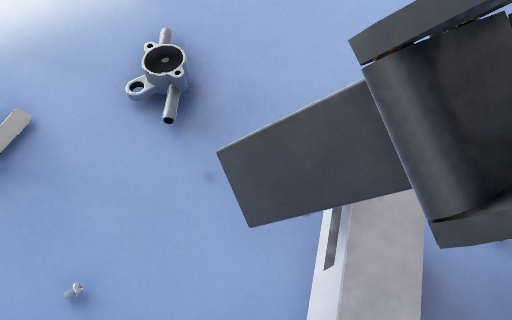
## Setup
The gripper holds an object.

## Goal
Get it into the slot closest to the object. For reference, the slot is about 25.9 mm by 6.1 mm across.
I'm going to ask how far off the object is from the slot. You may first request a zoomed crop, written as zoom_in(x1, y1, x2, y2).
zoom_in(260, 120, 440, 300)
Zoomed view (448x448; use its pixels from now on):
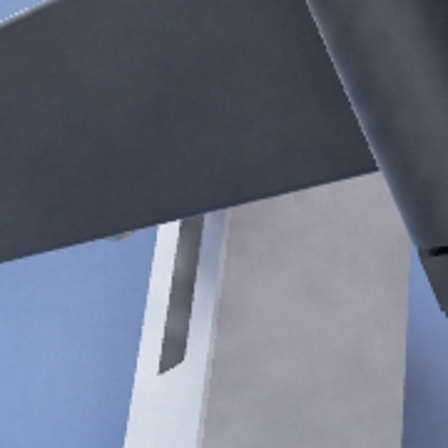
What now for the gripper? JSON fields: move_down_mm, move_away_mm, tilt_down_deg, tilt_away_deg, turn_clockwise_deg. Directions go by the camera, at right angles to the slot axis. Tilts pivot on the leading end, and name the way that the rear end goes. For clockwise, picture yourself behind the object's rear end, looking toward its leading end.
{"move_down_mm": 1.8, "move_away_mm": 1.4, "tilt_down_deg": 19, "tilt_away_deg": -8, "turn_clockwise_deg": 1}
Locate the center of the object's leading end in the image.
(135, 231)
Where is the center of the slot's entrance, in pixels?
(184, 269)
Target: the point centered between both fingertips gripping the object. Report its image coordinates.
(46, 121)
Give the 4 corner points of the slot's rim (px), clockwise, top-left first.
(185, 187), (211, 167), (184, 360), (157, 377)
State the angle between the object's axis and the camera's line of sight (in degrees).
77 deg
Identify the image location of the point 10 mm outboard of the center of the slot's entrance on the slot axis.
(110, 238)
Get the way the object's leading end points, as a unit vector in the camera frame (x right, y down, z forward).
[0.74, 0.67, 0.09]
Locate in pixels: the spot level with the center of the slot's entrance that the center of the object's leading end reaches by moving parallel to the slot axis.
(195, 257)
